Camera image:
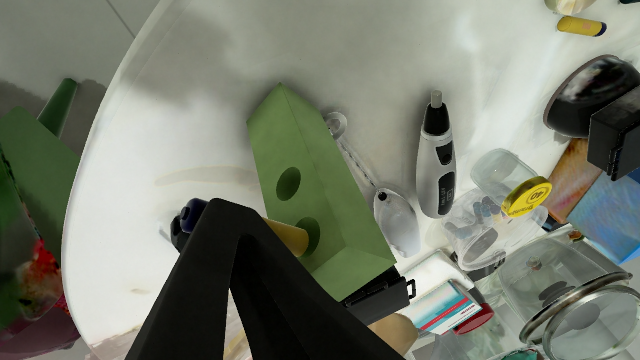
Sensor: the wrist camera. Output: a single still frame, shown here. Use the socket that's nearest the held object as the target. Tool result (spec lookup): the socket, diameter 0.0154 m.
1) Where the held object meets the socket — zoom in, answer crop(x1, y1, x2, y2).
crop(230, 200, 340, 310)
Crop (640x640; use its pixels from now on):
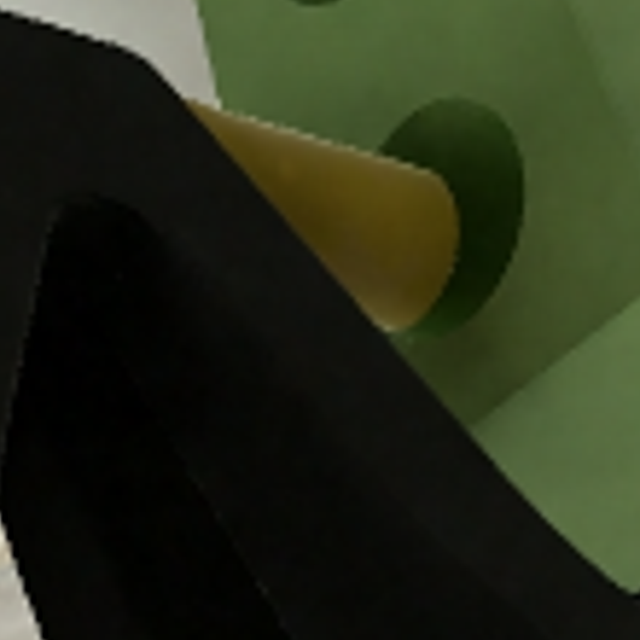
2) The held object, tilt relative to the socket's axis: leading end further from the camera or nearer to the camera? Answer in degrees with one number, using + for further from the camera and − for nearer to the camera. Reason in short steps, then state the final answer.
If it were straight, the held object would be seen about 48° from end-on
It's seen about 52° from end-on
Its rear end leans 52 - 48 = 4° further from the camera, so its leading end points nearer to the camera
Answer: -4
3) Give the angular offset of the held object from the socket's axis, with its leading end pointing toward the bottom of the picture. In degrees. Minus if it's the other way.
-1
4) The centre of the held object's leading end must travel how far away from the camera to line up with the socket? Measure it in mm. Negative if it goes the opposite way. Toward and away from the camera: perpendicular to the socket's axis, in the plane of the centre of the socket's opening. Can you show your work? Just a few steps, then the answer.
Leading end at (413, 250), socket at (434, 216)
Gap along the axis ≈ 2.8 mm
Pushed straight in, it lands at (445, 259)
Its miss has a component of 23.1 px nearer to the camera
Scale that way ≈ 10.87 px/mm
Offset = 23.1 / 10.87 = 2.1 mm
Answer: 2.1
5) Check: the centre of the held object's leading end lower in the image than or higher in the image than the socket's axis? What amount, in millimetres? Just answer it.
lower, 2.3 mm
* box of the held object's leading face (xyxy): [362, 171, 466, 332]
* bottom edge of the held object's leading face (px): (390, 330)
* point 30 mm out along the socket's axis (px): (27, 92)
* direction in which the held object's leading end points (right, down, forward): [0.73, 0.32, 0.60]
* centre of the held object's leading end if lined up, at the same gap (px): (402, 206)
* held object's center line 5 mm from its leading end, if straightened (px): (352, 233)
